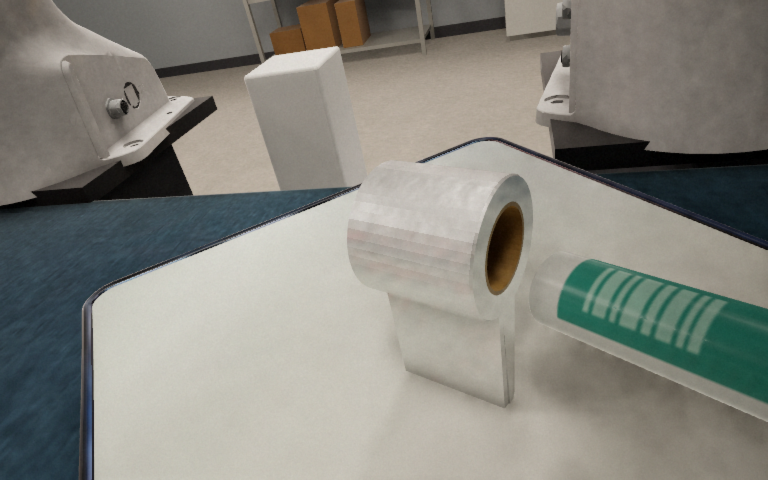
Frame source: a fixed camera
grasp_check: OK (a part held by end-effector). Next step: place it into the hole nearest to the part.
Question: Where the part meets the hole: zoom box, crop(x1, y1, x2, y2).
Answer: crop(368, 80, 768, 480)
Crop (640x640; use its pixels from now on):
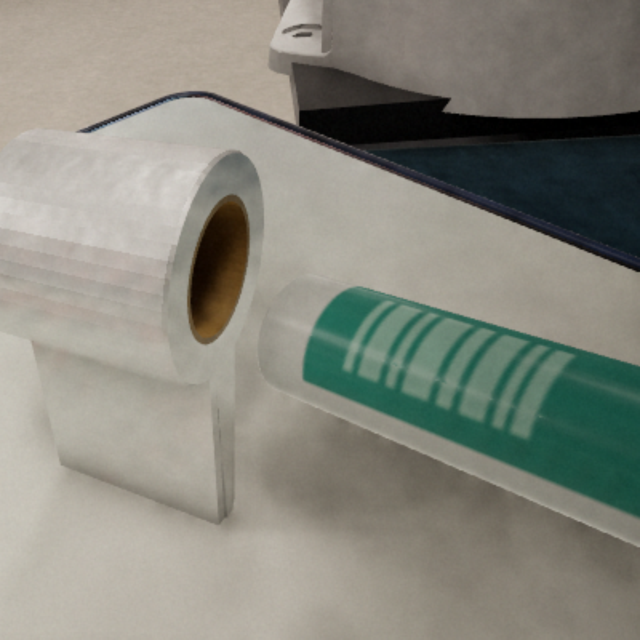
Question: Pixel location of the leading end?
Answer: [296, 331]
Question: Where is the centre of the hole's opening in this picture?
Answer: [220, 270]
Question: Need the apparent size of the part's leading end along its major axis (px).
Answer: 123 px
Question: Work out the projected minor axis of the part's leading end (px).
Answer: 71 px
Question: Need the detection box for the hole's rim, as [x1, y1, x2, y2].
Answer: [190, 201, 247, 338]
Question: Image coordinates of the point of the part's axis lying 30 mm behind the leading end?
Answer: [523, 413]
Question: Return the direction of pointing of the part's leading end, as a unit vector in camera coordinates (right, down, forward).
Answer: [-0.57, -0.22, 0.79]
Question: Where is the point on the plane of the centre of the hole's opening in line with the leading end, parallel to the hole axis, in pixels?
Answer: [220, 314]
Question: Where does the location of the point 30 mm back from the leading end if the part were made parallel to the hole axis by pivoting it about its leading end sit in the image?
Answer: [548, 390]
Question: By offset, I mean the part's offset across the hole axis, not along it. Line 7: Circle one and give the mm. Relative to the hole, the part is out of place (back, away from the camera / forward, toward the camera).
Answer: Back, away from the camera, 4 mm
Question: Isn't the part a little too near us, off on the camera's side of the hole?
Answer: No
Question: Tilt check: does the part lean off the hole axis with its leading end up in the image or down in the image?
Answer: up
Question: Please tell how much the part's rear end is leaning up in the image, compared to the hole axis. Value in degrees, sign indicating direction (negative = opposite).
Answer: -5.4
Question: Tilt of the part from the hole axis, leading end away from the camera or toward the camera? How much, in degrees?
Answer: away, 18.6 deg
